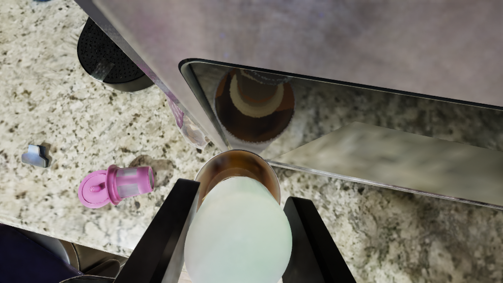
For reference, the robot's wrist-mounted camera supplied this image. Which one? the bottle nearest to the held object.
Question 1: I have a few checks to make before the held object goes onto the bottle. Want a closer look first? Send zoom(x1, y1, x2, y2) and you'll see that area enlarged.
zoom(170, 130, 310, 270)
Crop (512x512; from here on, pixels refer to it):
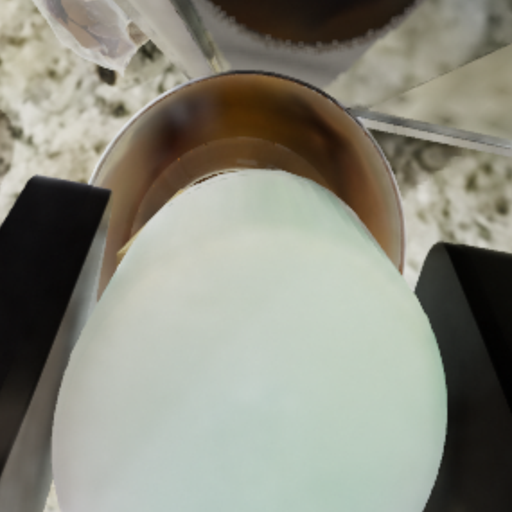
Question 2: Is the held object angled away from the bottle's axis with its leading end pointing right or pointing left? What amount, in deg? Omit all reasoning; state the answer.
Left, 5°
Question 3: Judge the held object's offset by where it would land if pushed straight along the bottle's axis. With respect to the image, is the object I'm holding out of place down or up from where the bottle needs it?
down
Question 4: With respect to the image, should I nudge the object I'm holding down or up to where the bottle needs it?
up
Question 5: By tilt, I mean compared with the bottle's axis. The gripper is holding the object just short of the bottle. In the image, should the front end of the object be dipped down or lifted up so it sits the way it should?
down
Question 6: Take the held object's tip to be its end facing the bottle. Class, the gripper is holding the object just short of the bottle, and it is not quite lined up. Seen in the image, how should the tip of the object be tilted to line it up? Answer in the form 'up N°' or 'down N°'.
down 6°
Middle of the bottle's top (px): (221, 296)
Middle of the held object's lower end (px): (250, 311)
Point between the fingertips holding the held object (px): (262, 279)
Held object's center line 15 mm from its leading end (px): (260, 366)
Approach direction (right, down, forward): [-0.04, 0.17, 0.99]
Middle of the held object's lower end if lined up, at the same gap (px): (218, 303)
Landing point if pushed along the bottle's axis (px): (251, 304)
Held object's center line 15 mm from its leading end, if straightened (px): (245, 348)
